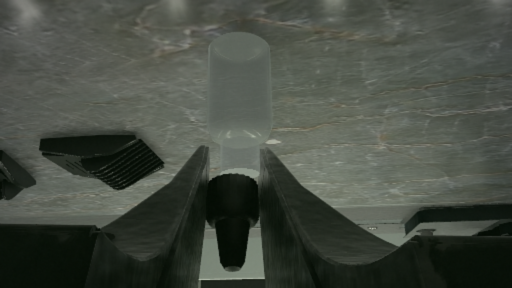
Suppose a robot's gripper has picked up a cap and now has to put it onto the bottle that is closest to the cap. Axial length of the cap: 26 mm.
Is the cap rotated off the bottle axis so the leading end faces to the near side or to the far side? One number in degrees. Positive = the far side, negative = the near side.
13
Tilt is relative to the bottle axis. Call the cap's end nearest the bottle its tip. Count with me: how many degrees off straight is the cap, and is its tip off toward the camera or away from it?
13 degrees, away from the camera.
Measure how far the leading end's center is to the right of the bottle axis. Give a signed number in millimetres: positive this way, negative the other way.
-2.2
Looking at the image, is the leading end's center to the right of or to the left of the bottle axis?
Left
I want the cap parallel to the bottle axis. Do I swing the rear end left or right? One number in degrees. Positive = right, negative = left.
0
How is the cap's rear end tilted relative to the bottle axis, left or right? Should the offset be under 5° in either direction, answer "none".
none
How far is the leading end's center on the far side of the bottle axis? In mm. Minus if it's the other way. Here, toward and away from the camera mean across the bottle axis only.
3.0
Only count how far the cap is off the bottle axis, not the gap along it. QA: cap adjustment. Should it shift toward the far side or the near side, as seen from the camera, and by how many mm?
Near side, 3.0 mm
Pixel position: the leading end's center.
[232, 185]
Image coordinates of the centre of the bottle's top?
[239, 174]
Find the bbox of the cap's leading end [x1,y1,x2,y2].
[206, 173, 258, 197]
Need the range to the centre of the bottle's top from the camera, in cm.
14.4 cm
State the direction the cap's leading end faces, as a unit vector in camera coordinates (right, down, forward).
[-0.03, -0.83, 0.56]
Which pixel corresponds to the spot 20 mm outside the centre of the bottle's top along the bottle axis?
[240, 242]
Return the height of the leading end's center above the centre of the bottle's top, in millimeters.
2.7
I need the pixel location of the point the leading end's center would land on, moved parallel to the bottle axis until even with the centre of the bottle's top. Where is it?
[232, 177]
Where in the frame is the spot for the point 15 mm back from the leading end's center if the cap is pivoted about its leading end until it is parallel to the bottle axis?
[232, 236]
